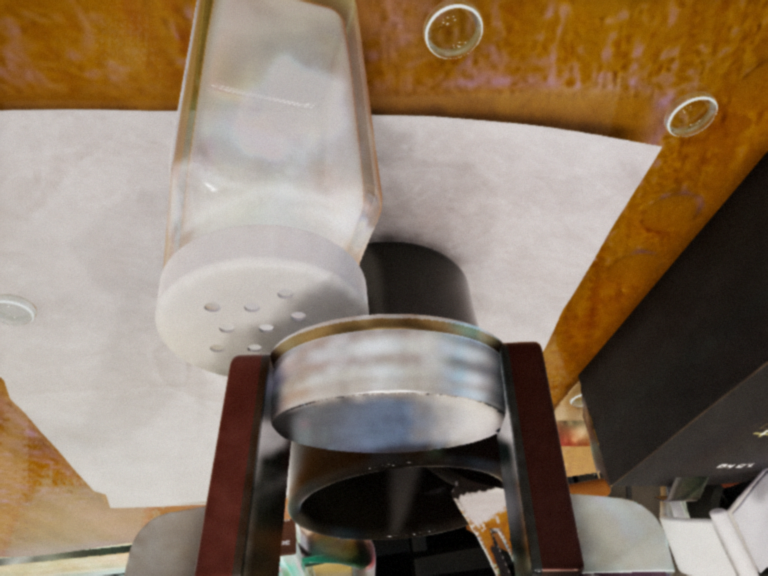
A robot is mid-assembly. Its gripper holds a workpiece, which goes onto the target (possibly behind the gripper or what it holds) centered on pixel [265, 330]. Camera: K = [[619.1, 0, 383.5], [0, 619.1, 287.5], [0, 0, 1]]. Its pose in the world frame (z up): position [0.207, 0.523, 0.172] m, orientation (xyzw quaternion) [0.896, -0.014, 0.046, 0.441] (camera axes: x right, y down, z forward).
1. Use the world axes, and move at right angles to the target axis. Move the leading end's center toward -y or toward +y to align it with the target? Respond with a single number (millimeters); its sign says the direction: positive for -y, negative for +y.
0.0

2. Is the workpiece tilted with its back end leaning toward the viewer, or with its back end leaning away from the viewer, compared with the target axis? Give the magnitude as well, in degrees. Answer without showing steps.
away, 11.0 deg

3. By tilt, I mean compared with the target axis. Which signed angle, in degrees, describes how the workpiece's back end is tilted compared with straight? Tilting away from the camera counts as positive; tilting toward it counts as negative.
+11.0°

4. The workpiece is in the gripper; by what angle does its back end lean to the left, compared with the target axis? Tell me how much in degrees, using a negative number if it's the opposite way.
3.8

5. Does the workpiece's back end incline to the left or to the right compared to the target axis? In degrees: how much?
left, 3.8 deg

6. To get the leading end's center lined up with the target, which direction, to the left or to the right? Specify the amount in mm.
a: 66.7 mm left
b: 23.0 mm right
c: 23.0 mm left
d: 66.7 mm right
c

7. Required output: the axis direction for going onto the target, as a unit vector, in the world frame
[0.00, 0.00, -1.00]

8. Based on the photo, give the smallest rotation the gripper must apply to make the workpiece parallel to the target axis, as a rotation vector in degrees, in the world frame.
[-11, 4, 0]

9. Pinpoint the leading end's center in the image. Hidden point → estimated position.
(388, 361)

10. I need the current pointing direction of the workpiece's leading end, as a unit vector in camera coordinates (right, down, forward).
[-0.02, -0.89, 0.45]

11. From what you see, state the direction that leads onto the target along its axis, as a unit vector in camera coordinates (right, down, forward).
[-0.10, -0.79, 0.61]

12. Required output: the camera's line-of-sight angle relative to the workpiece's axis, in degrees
70.0 deg

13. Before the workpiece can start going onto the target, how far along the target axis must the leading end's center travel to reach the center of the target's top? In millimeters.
8.8 mm

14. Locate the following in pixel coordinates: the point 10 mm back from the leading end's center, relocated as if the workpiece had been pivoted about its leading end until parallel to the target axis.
(394, 410)

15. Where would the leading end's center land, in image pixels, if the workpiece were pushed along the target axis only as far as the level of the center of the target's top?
(384, 322)
